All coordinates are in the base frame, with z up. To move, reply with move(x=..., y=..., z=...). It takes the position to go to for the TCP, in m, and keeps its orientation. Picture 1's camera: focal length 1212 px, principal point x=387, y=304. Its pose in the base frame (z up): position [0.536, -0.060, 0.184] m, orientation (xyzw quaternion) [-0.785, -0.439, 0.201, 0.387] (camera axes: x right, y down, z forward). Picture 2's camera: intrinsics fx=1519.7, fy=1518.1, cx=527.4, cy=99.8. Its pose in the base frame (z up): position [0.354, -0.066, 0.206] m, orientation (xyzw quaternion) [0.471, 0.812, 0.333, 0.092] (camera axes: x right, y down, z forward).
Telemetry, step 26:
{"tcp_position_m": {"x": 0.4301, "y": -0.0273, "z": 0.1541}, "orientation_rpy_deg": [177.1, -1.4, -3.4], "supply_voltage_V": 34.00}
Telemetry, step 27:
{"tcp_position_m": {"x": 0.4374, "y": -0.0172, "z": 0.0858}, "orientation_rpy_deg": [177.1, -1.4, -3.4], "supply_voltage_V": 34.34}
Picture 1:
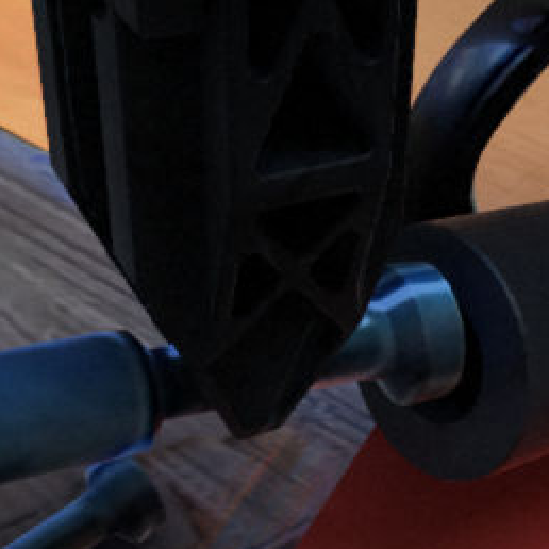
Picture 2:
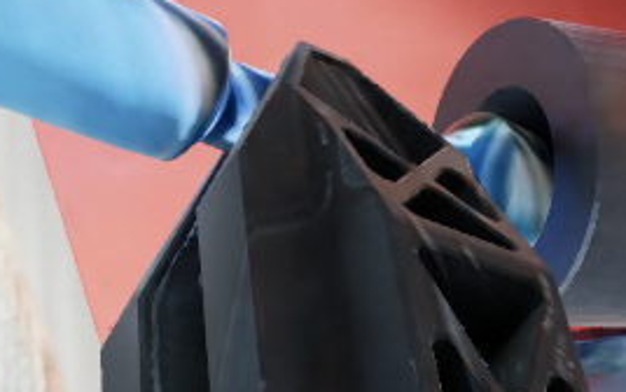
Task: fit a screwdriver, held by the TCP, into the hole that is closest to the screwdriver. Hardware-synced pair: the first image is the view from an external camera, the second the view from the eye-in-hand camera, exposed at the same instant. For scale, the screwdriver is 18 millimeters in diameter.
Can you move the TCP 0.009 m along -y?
move(x=0.4374, y=-0.0262, z=0.0858)
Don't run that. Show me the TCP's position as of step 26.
{"x": 0.4301, "y": -0.0273, "z": 0.1541}
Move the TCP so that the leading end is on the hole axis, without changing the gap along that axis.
move(x=0.4368, y=-0.0185, z=0.0807)
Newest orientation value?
[177.1, -1.4, -3.4]
